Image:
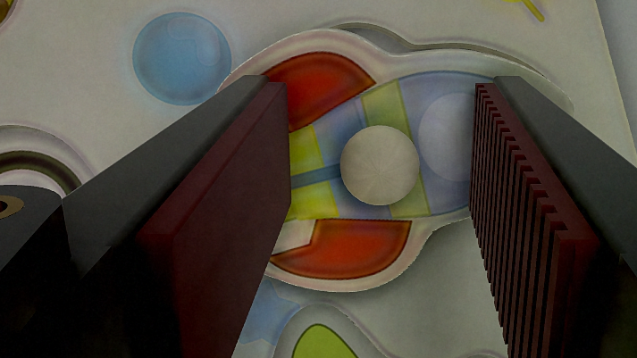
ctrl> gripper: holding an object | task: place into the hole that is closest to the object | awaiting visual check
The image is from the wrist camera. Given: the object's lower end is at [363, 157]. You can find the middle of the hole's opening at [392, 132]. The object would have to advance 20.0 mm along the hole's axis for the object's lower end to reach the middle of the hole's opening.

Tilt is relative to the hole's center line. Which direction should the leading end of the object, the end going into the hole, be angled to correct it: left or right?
left

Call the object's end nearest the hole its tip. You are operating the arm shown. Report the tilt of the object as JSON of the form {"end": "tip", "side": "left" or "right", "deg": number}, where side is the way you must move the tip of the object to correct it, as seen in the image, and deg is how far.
{"end": "tip", "side": "left", "deg": 10.6}

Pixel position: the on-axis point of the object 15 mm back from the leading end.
[360, 178]

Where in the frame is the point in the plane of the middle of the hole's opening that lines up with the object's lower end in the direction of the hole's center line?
[348, 172]

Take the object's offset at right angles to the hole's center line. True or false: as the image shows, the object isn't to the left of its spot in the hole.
False

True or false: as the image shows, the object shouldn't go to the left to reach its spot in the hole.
True

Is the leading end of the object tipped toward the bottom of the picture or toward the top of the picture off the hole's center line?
up

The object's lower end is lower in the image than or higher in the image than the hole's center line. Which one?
lower

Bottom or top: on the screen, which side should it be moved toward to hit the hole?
top
